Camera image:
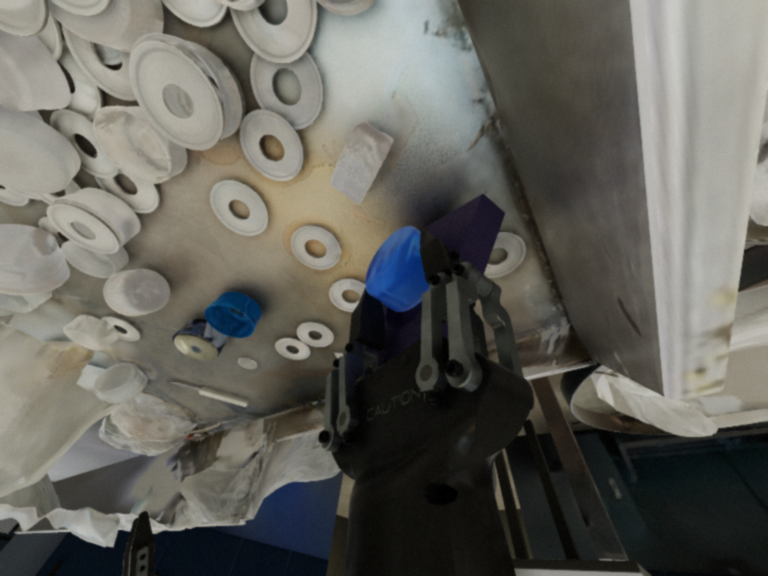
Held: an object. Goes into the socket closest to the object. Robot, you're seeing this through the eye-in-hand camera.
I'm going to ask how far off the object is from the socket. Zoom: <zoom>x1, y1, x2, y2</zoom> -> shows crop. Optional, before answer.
<zoom>290, 160, 480, 350</zoom>
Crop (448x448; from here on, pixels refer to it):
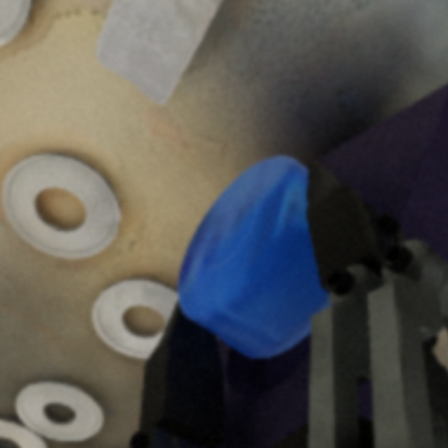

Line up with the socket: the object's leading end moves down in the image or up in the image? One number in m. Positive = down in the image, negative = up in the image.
0.0119

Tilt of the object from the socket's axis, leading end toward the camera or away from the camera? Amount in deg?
Away, 8°

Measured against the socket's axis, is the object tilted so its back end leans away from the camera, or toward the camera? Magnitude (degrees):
Toward, 8°

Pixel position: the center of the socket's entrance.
[282, 313]

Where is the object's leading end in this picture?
[291, 273]

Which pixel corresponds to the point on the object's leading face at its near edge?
[338, 300]

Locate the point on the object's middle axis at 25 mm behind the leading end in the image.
[229, 232]

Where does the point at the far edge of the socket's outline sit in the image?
[256, 293]

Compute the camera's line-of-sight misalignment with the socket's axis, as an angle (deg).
66°

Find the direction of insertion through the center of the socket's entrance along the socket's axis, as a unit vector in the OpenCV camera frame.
[0.81, 0.50, 0.31]

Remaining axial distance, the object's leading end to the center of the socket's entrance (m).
0.0055 m

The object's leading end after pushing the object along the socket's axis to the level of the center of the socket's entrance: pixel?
[304, 282]
